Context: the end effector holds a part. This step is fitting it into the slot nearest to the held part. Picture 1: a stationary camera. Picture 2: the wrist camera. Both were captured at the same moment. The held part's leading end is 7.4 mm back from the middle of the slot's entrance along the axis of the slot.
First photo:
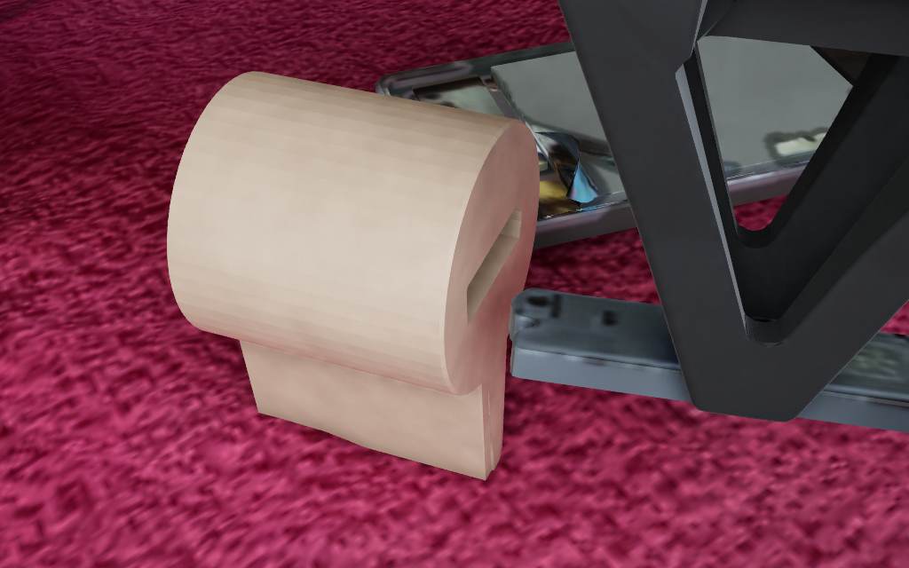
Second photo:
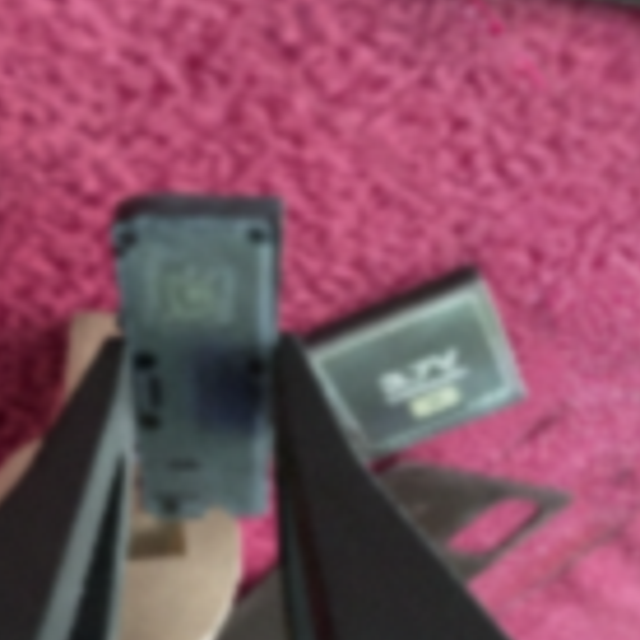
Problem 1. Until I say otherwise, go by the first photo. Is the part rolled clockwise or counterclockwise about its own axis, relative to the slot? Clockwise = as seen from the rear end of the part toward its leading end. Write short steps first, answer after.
Across its leading end, its midline runs from [505, 341] to [508, 314]
Matched to the slot, that would run from [506, 339] to [508, 316]
So it's rolled about 14° clockwise
So: Clockwise
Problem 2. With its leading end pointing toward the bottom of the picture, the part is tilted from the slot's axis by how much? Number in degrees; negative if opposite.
6
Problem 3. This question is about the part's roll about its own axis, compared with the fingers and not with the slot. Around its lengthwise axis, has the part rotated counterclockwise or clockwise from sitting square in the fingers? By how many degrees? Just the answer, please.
Clockwise, 5 degrees
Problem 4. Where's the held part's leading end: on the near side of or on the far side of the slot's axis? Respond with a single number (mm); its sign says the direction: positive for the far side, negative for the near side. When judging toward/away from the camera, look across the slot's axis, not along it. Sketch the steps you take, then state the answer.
The first photo: leading end at [507, 327], slot at [495, 259]
The second photo: leading end at [206, 509], slot at [108, 539]
Let g be the gap along the axis, d the offset away from the first photo's camera, and s the offset downward in the first photo
s ≈ 10.0 mm
In the first photo it looks 4.0 mm out along the axis: 0.96 g + 0.27 d - 0.01 s = 4.0
In the second photo it looks 14.1 mm across the axis (right is positive): -0.93 d + 0.38 s = 14.1
Solving: g = 7.4 mm, d = -11.1 mm
So: -11.1
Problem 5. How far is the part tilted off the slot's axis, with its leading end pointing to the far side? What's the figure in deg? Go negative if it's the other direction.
-13
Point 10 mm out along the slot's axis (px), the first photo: [554, 272]
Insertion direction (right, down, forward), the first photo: [-0.93, -0.21, 0.30]
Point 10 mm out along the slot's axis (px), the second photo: [118, 506]
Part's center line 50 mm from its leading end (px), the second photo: [197, 295]
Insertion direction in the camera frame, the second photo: [-0.29, 0.77, 0.57]
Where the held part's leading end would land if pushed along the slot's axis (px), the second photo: [197, 533]
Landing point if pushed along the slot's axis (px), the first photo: [461, 317]
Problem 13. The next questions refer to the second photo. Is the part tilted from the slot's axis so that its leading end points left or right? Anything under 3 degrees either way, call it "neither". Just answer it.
Right
